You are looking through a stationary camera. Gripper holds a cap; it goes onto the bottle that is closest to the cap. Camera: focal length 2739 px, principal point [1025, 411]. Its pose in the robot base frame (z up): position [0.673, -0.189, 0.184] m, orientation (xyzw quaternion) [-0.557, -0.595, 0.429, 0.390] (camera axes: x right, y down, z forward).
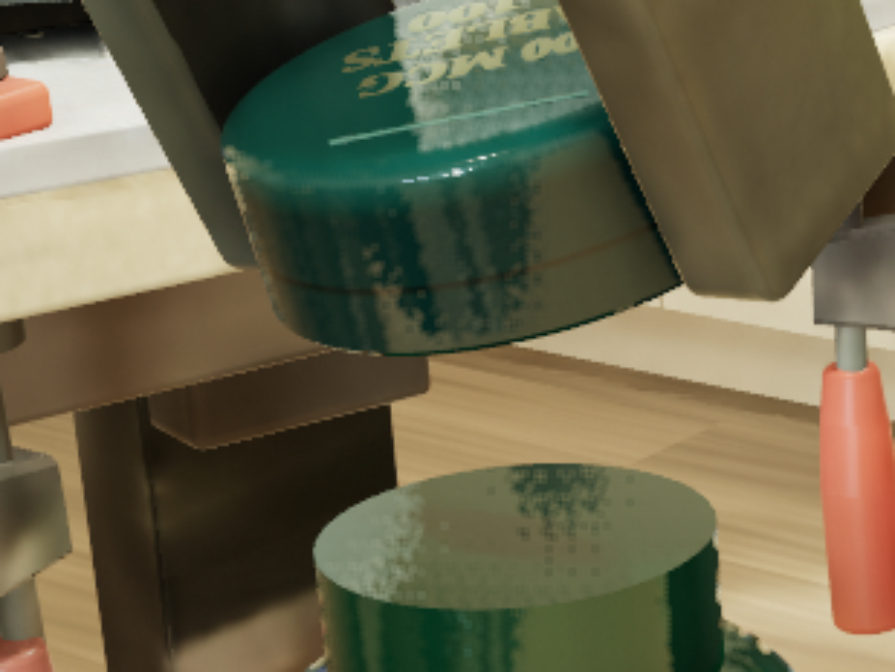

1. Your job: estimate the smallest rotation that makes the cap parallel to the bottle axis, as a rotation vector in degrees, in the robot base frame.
[-9, -9, 0]
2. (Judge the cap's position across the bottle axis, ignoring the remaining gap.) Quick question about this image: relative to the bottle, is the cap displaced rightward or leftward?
It's displaced rightward.
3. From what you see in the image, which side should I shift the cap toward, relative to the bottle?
The left
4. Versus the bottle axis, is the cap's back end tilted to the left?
Yes
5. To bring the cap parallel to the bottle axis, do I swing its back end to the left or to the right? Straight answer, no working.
Right
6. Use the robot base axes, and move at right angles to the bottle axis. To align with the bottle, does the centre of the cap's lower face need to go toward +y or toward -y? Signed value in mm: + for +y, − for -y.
-2.6
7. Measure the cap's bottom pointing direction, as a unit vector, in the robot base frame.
[-0.16, 0.16, -0.97]
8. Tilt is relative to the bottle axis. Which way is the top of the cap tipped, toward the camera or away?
toward
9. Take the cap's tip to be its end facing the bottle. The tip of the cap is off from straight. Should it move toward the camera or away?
toward
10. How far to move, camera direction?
1.6 mm toward the camera.
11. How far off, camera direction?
1.6 mm too far from the camera.
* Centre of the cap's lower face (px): [537, 232]
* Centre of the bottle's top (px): [517, 531]
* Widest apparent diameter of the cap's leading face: 541 px
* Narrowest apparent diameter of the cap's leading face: 194 px
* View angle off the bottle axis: 69°
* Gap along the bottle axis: 23.0 mm
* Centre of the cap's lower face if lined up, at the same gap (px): [494, 241]
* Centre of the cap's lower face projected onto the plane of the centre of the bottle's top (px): [558, 520]
